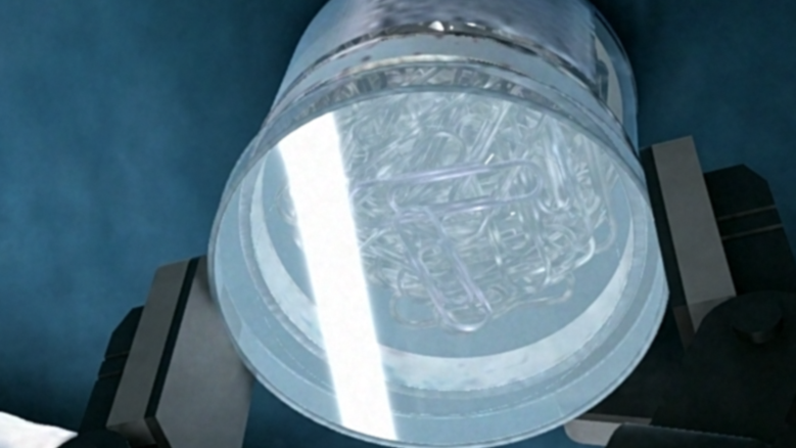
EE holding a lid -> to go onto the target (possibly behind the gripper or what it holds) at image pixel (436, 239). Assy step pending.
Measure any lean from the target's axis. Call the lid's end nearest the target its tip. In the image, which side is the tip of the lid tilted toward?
Left
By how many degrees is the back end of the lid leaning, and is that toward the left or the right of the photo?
5°, toward the right.
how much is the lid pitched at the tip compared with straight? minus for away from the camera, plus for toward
+3°
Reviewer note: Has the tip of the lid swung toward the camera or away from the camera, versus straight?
The tip has swung 3° toward the camera.
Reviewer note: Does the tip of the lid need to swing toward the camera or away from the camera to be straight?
The tip needs to swing 3° away from the camera.
